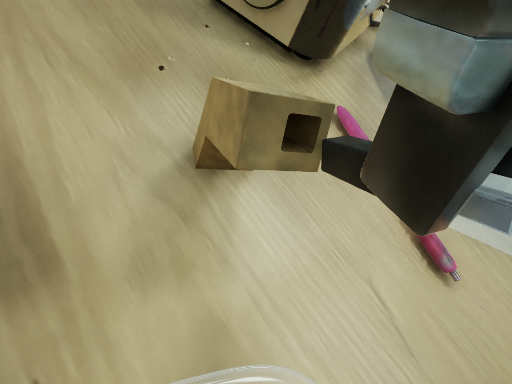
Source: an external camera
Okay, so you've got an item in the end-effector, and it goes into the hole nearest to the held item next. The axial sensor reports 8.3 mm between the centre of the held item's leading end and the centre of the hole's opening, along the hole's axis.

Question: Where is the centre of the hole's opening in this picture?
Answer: (301,134)
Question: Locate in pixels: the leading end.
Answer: (334,152)
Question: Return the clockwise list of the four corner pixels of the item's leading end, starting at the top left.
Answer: (320,138), (349,134), (347,165), (319,171)
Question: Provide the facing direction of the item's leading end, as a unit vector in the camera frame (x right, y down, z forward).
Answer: [-0.37, -0.33, 0.87]
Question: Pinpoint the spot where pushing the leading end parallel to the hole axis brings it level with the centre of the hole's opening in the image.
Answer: (320,145)
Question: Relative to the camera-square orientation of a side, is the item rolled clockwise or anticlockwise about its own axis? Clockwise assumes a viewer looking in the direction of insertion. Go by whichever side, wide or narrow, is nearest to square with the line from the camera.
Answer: Anticlockwise
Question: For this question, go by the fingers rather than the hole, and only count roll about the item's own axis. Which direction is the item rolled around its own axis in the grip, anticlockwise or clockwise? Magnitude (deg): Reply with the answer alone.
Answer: 1° anticlockwise
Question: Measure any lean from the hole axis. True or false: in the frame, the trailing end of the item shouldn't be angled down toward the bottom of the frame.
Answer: False
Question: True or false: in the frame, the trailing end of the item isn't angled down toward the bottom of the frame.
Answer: True
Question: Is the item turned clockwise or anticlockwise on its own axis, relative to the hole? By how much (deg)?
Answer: 12° anticlockwise
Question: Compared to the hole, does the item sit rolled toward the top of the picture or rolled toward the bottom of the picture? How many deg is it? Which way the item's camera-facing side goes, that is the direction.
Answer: 12° down
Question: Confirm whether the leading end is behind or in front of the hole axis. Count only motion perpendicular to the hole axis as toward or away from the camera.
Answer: Behind
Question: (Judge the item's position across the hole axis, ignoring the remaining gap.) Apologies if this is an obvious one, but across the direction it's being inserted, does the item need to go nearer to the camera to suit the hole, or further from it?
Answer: nearer
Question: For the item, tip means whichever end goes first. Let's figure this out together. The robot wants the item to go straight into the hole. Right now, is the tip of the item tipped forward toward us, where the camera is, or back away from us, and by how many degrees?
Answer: Back away from us, 2 degrees.
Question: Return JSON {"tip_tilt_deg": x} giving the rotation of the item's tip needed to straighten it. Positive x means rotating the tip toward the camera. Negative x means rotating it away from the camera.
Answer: {"tip_tilt_deg": 2}
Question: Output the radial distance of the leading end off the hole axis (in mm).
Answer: 9.8
